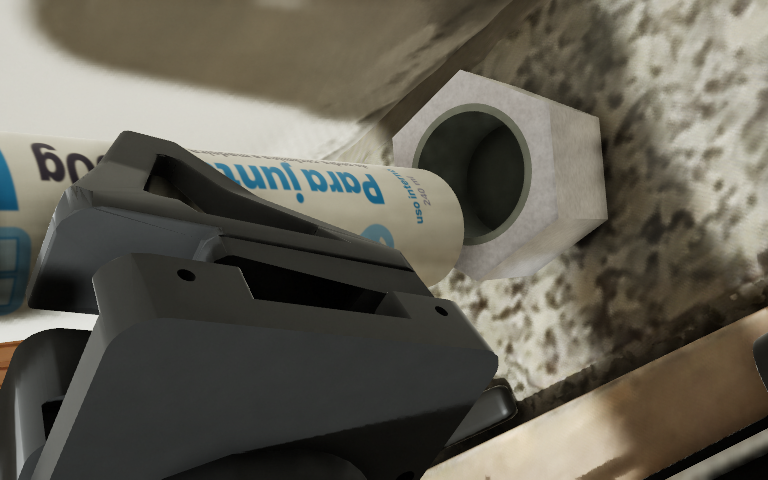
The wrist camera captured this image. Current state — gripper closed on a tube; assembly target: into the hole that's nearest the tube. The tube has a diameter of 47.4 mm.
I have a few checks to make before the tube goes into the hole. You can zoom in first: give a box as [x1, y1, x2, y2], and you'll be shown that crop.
[220, 0, 650, 430]
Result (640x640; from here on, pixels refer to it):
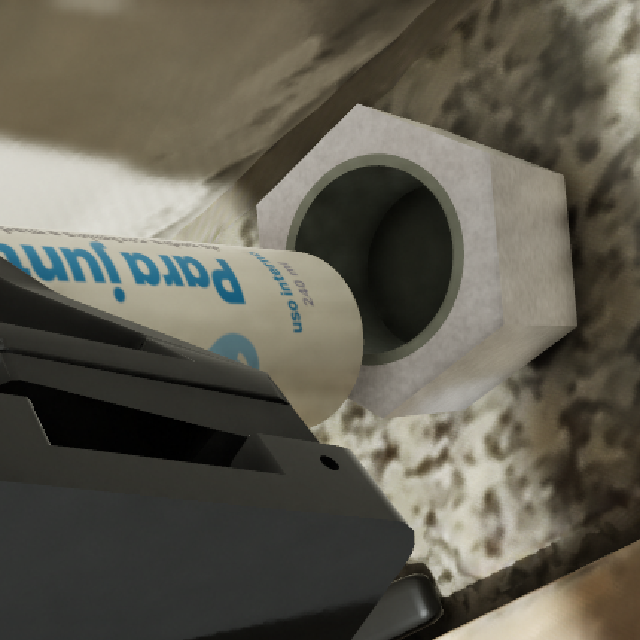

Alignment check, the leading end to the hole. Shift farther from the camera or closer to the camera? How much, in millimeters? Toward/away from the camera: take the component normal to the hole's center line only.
16 mm closer

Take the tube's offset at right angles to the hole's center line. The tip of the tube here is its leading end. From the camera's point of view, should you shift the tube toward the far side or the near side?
The near side

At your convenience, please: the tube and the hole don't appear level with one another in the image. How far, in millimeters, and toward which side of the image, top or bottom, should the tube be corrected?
Toward the top, 22 mm

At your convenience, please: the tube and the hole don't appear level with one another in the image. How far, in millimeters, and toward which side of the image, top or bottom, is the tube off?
Toward the bottom, 22 mm

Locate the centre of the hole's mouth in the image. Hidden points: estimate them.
[368, 260]

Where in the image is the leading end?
[287, 341]

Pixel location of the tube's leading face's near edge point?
[363, 346]

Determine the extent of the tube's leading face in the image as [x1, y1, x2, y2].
[218, 251, 363, 430]

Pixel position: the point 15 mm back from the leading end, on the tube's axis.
[251, 341]

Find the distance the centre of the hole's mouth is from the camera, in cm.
28.7 cm

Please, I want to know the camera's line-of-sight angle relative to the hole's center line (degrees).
33

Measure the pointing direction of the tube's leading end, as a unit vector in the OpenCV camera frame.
[0.63, -0.02, 0.78]

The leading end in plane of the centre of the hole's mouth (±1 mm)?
No

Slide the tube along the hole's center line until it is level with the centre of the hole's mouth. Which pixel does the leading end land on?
[314, 341]

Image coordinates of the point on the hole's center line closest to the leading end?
[342, 257]
